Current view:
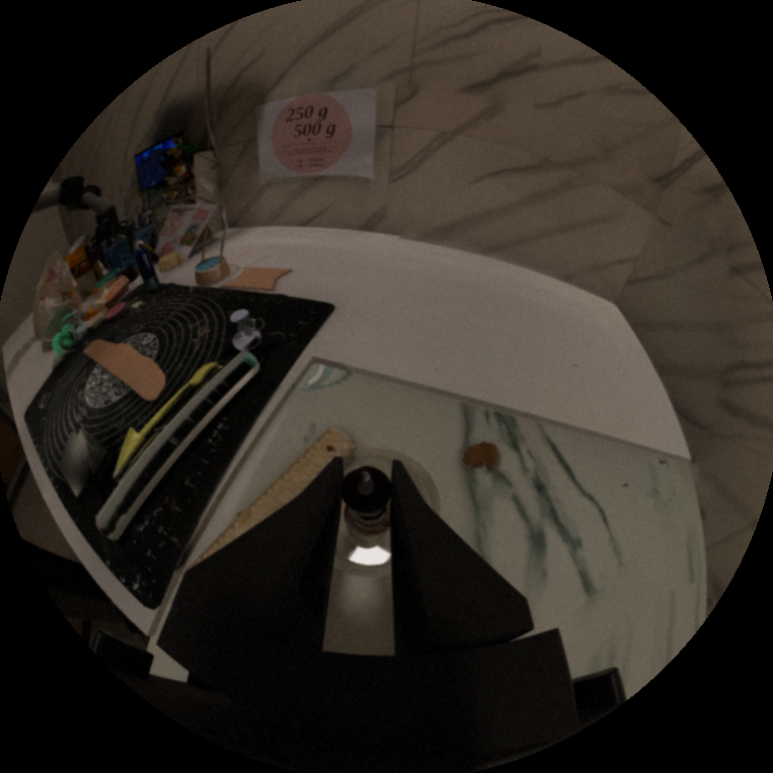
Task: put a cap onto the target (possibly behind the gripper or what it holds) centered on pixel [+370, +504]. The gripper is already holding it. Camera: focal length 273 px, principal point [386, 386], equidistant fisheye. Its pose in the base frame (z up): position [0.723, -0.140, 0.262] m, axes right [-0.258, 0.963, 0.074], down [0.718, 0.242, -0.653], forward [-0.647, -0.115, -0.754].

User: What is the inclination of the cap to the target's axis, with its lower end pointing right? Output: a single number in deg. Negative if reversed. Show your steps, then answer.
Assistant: Lower end at [366, 493]
30 mm back along its center line: [365, 482]
If it were straight, that would be at [367, 467]
The difference has a component of 1.6 px left
At about 2.87 px/mm, that's 1.6 / 2.87 = 0.6 mm
Its upper end leans asin(0.6 / 30) = 1° that way, so its lower end points right
Final answer: 1
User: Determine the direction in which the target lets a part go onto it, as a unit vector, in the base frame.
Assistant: [0.00, 0.00, -1.00]
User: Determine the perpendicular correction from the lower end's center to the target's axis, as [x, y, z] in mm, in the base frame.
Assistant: [3.5, 2.7, 0.0]
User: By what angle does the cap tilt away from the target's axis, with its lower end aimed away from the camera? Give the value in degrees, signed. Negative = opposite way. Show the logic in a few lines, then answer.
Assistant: If it were straight, the cap would be seen about 18° from end-on
It's seen about 7° from end-on
Its upper end leans 18 - 7 = 11° toward the camera, so its lower end points away from the camera
Final answer: 11
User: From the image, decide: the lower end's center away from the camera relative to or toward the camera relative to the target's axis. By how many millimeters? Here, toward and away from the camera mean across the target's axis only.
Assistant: Away, 4.0 mm
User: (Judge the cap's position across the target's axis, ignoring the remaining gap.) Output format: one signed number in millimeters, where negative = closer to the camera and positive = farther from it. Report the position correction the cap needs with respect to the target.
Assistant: -4.0
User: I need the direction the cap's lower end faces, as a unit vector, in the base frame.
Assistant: [-0.19, -0.03, -0.98]
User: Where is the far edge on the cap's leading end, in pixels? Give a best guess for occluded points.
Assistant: [367, 471]
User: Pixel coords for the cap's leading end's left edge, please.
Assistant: [344, 491]
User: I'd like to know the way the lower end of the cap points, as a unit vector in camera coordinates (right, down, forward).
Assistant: [-0.05, 0.50, 0.87]
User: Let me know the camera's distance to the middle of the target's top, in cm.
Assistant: 12.8 cm
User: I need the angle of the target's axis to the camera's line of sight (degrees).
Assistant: 16°
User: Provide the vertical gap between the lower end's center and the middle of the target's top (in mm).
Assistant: 4.1 mm
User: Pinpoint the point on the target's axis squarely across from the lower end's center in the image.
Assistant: [370, 502]
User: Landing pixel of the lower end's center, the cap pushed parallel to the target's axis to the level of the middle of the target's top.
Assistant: [366, 496]
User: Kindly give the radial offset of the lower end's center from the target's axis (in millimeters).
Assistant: 4.4 mm
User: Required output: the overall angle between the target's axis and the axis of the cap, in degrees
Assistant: 11°
